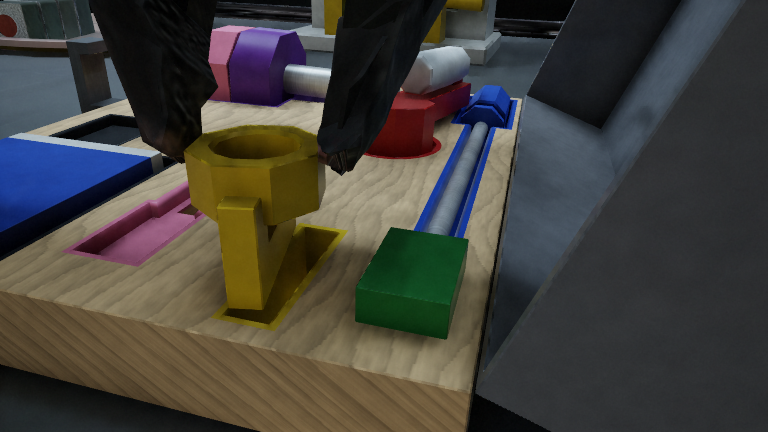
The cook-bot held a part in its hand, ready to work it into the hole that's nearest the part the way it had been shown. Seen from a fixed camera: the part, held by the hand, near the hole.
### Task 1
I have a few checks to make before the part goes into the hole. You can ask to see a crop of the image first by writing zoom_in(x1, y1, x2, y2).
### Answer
zoom_in(60, 40, 390, 370)
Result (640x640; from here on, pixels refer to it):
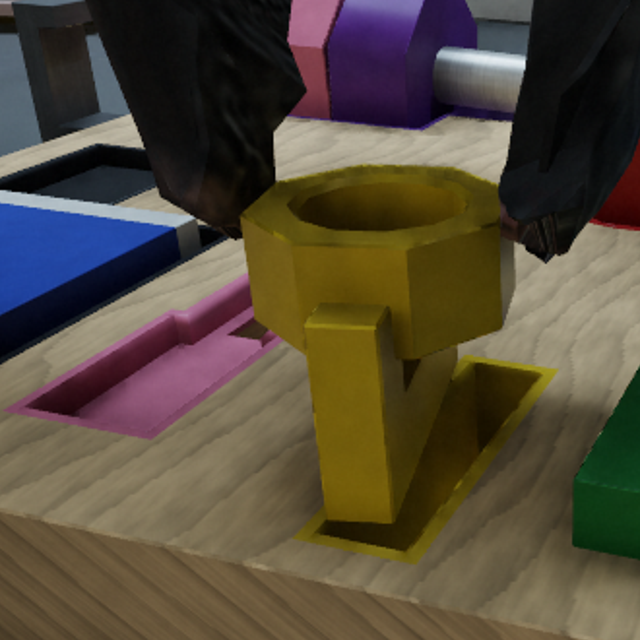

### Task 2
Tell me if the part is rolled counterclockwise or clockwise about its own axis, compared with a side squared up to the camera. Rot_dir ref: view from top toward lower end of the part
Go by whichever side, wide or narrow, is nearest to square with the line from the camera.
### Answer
clockwise

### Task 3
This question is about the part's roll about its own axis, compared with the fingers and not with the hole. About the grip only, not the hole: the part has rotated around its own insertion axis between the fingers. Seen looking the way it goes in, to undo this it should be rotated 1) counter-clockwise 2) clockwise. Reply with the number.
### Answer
2

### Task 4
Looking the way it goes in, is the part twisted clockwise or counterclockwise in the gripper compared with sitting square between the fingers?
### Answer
It's twisted counterclockwise in the gripper.

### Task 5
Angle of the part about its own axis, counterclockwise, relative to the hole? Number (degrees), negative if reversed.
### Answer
14

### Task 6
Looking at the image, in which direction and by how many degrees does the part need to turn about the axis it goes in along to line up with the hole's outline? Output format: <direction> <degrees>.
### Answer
clockwise 14

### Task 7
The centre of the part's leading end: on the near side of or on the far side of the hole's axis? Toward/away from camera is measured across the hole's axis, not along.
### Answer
far side

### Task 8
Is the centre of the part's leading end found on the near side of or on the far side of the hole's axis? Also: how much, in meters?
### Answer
0.0021 m to the far side

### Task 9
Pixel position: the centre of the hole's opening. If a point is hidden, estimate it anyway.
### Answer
(444, 442)

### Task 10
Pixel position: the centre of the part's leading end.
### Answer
(401, 431)

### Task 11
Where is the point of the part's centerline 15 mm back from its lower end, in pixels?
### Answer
(391, 313)

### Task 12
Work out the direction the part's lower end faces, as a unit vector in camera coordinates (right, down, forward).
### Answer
[-0.03, 0.90, 0.44]

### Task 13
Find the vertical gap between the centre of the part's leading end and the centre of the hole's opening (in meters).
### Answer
0.0007

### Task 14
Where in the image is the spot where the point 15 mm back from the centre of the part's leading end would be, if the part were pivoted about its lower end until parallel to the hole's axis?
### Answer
(392, 313)

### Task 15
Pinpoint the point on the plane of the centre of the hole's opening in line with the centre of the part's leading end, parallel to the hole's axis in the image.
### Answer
(401, 436)
